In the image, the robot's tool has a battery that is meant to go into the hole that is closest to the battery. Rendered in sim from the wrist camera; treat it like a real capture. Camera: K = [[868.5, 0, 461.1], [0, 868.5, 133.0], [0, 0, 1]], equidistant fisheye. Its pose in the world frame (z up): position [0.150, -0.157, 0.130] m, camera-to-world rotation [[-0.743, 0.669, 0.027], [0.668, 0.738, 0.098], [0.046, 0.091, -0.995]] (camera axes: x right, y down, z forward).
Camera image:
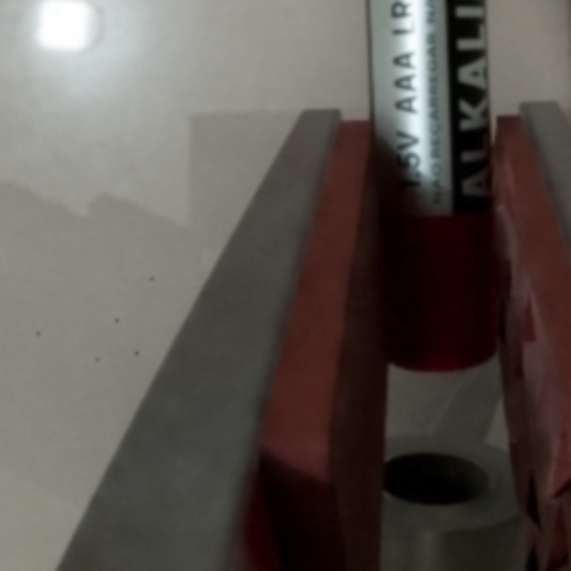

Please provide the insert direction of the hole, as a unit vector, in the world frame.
[0.71, 0.70, 0.00]
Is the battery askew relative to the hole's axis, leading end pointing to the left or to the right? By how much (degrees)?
6 degrees right
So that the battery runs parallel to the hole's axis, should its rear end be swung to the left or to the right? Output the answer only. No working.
right
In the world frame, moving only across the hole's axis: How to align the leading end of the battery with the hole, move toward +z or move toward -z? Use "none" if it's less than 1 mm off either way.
-z
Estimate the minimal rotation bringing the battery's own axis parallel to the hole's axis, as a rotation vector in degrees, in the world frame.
[0, 0, -6]
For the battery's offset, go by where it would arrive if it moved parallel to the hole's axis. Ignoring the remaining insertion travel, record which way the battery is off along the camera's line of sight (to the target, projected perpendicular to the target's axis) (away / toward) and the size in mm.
Toward, 2.8 mm
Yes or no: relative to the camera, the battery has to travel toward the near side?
No
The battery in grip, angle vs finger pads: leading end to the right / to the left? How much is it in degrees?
0 degrees
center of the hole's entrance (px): [432, 477]
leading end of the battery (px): [440, 365]
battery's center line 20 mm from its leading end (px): [431, 141]
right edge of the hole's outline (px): [490, 480]
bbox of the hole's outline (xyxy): [375, 453, 489, 505]
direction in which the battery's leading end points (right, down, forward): [0.04, 0.99, 0.10]
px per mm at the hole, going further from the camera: 4.7
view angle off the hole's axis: 62 degrees
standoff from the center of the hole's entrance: 12.8 mm
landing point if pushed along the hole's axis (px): [433, 491]
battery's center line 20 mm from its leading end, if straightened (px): [453, 141]
